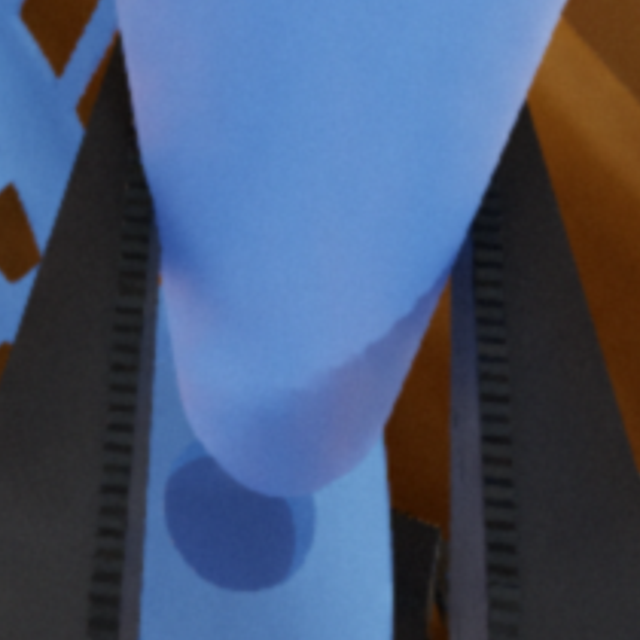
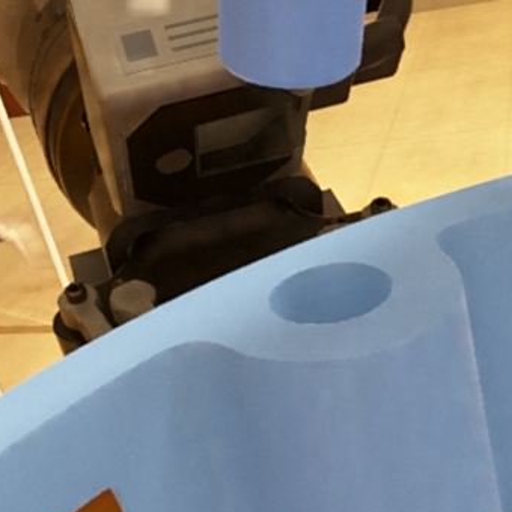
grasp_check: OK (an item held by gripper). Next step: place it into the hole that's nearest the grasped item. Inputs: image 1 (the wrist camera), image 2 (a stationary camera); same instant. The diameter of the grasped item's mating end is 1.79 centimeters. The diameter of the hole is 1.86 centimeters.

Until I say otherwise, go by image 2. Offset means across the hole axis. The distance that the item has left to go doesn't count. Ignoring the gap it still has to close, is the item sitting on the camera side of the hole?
Yes

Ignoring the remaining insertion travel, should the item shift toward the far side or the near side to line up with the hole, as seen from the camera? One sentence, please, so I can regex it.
It should shift toward the far side.

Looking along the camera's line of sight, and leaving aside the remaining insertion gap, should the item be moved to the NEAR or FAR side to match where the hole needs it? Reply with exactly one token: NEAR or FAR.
FAR

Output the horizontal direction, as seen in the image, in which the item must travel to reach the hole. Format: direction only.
right

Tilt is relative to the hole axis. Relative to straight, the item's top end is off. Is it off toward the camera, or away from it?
toward

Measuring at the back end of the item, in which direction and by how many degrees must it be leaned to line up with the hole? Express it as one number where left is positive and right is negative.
+11°

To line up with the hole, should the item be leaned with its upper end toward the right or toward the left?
Its upper end should be leaned toward the left.

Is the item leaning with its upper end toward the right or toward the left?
Its upper end is leaning toward the right.
